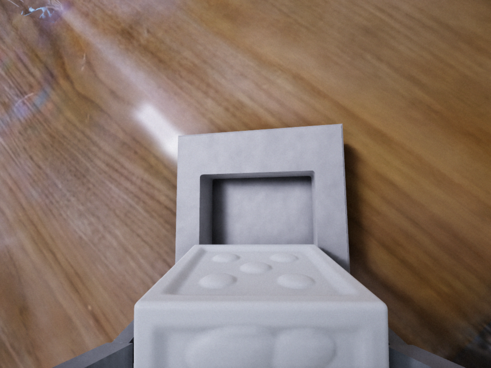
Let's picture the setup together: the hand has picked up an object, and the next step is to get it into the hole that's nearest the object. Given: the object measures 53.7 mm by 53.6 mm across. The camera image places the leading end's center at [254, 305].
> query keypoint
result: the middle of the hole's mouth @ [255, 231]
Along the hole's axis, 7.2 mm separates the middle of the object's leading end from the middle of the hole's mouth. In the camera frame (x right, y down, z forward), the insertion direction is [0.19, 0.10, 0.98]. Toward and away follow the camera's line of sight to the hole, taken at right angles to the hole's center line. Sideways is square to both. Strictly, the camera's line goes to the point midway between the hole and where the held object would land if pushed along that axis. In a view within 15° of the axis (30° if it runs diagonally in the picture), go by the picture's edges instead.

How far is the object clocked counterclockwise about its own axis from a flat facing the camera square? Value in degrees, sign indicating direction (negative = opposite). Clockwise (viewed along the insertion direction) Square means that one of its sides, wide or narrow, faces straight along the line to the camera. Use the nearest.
-2

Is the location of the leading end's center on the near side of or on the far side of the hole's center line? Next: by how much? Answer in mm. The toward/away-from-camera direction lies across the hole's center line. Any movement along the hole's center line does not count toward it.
26.1 mm to the far side

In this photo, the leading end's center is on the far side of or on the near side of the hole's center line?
Far side

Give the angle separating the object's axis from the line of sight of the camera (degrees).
26

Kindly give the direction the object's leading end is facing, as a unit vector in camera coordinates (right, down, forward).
[0.02, 0.03, 1.00]

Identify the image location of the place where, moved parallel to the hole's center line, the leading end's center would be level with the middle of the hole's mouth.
[257, 299]

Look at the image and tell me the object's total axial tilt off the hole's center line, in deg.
11
